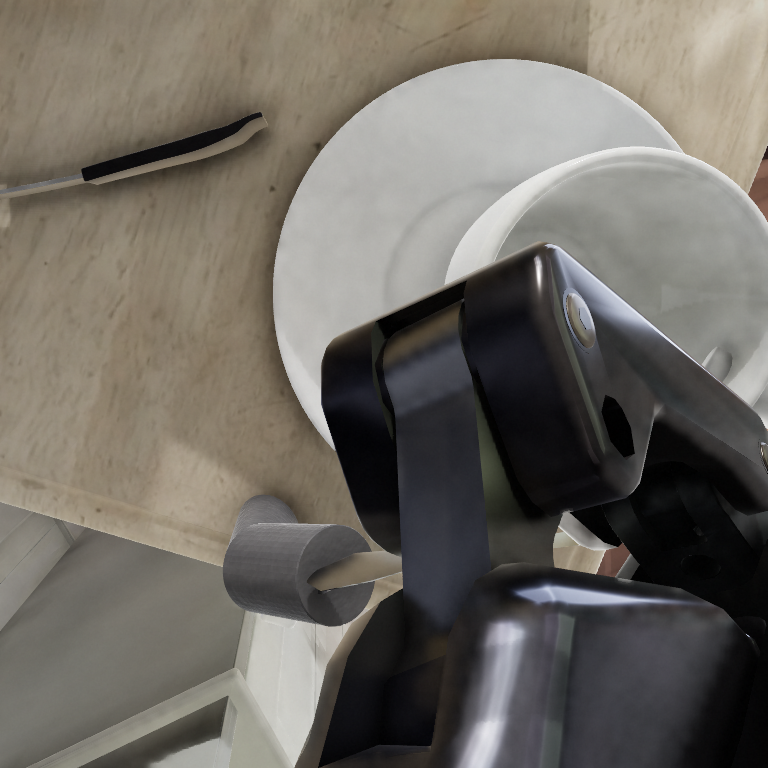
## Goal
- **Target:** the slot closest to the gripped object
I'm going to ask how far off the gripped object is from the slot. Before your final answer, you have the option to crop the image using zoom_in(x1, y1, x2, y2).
zoom_in(200, 420, 490, 710)
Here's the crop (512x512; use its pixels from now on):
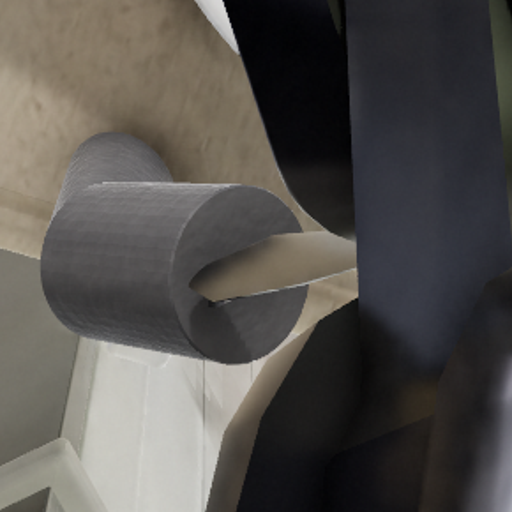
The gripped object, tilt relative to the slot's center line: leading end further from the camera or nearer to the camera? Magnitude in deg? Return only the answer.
4.3° further
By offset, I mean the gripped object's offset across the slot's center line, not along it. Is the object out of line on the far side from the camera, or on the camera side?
On the camera side, 12.2 mm.
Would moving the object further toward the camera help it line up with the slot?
No
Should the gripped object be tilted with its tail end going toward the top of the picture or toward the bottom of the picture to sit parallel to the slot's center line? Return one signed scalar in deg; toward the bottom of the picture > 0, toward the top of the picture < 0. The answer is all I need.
7.4
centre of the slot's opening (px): (243, 274)
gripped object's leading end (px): (201, 274)
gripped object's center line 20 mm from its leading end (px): (262, 265)
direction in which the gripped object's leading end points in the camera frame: [-0.60, 0.26, 0.76]
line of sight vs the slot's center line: 37.2°
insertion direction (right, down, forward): [-0.65, 0.12, 0.75]
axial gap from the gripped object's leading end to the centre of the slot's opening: 3.4 mm
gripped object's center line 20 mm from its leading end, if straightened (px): (268, 281)
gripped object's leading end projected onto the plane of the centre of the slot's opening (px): (190, 273)
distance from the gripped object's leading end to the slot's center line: 12.3 mm
